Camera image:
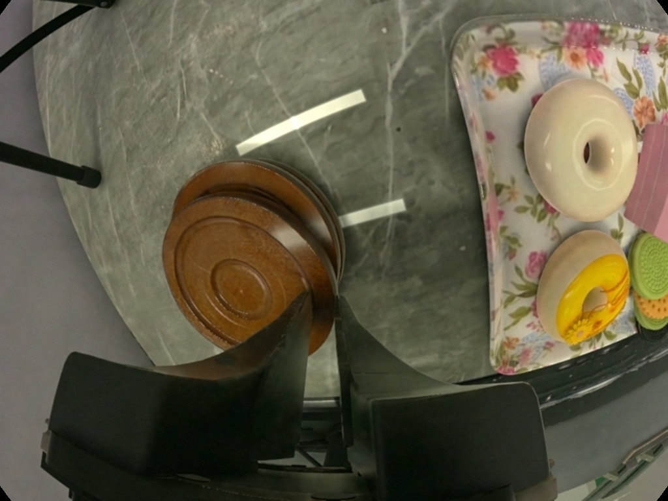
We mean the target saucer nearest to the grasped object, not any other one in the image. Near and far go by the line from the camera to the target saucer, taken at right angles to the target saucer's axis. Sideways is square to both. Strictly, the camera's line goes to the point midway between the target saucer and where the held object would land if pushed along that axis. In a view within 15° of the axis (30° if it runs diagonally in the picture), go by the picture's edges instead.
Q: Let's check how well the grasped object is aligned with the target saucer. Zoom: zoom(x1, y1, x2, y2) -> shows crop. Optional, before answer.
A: zoom(60, 70, 450, 460)
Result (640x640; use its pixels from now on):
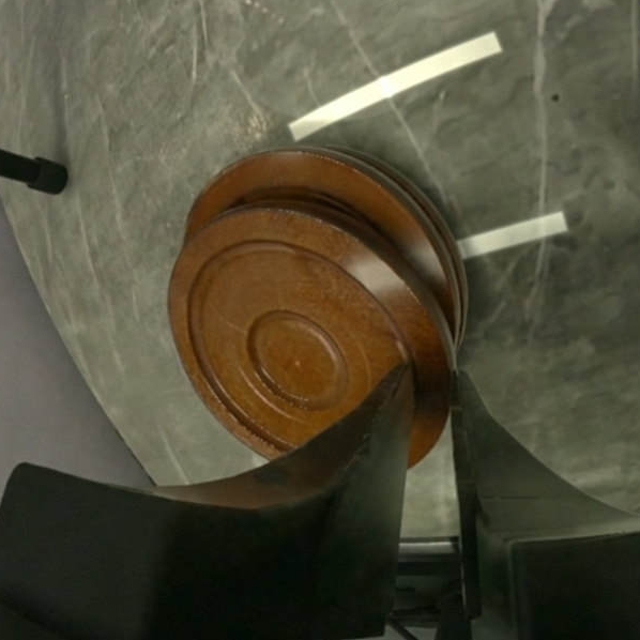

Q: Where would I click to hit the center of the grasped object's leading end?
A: [304, 351]

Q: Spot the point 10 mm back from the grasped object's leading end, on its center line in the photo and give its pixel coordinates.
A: [291, 366]

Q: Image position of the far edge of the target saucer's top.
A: [232, 385]

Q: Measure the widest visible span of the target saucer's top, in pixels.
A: 313

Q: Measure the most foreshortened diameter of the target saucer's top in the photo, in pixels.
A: 246

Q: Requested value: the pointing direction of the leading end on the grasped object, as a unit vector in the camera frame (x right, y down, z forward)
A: [0.20, -0.42, 0.89]

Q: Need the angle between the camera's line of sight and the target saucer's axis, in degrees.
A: 40

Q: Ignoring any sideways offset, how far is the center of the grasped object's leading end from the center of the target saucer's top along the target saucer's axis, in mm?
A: 2.4 mm

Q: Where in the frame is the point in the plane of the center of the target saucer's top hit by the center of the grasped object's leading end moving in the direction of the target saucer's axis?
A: [307, 347]
